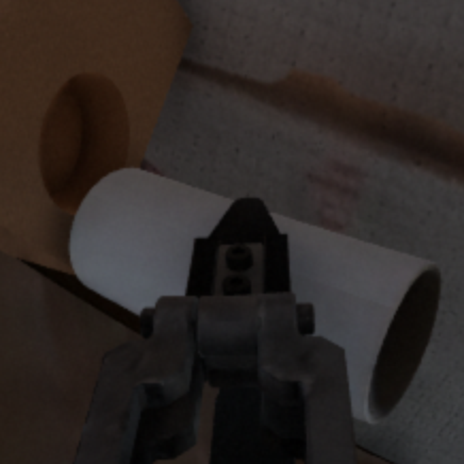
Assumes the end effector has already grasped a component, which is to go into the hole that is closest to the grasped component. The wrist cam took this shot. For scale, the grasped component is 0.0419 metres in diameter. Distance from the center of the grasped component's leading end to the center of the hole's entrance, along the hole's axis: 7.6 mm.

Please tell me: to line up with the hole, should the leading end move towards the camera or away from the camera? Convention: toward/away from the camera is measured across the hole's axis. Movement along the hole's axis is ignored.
Towards
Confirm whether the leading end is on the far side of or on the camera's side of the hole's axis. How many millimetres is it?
14.8 mm to the far side
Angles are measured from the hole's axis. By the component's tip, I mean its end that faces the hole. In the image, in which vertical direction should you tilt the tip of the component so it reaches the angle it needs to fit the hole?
Down
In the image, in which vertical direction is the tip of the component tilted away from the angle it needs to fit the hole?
Up
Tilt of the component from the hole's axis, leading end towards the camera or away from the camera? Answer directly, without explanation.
Away
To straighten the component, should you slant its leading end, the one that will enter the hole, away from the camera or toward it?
toward
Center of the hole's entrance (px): x=88, y=143
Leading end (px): x=120, y=231
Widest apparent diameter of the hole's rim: 144 px
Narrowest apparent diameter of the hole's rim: 89 px
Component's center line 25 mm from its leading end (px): x=177, y=256
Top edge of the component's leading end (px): x=137, y=168
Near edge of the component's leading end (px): x=72, y=223
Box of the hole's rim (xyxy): [38, 71, 129, 214]
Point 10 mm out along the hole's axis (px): x=113, y=147
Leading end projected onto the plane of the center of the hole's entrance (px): x=101, y=226
